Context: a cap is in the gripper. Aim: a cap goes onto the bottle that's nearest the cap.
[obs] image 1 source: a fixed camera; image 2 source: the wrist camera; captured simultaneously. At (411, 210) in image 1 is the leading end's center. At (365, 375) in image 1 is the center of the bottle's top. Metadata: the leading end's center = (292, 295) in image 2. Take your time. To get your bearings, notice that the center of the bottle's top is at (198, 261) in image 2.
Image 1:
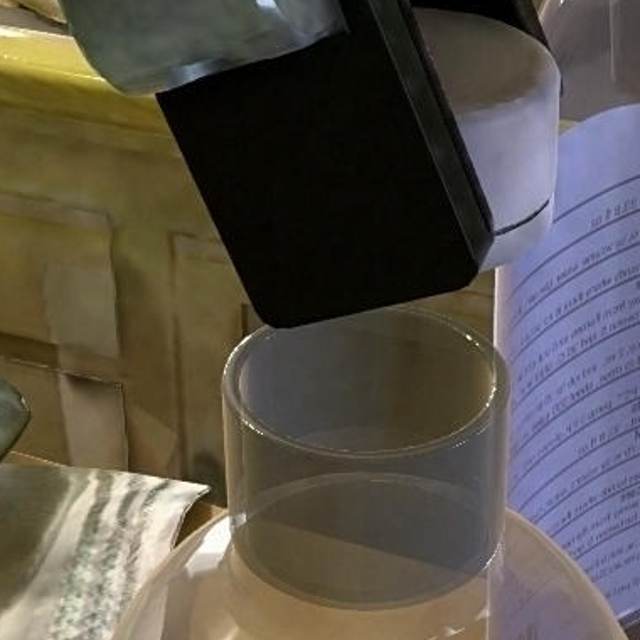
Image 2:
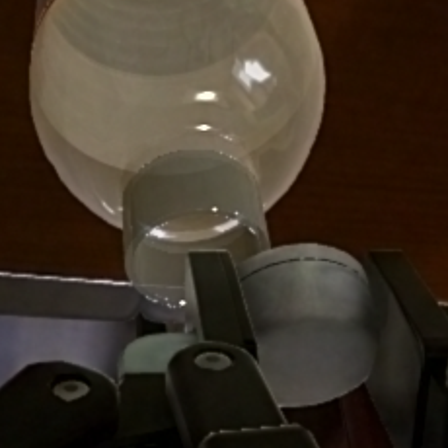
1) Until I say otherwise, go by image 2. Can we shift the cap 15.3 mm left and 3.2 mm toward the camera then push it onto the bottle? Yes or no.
Yes. It's already straight, so go ahead.
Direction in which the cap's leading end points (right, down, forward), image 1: [-0.01, 0.85, 0.52]
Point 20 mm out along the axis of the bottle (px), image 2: (208, 349)
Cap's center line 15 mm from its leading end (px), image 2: (305, 364)
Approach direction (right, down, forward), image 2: [-0.06, -0.68, 0.74]
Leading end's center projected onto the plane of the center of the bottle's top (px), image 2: (285, 260)
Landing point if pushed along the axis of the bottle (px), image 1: (410, 289)
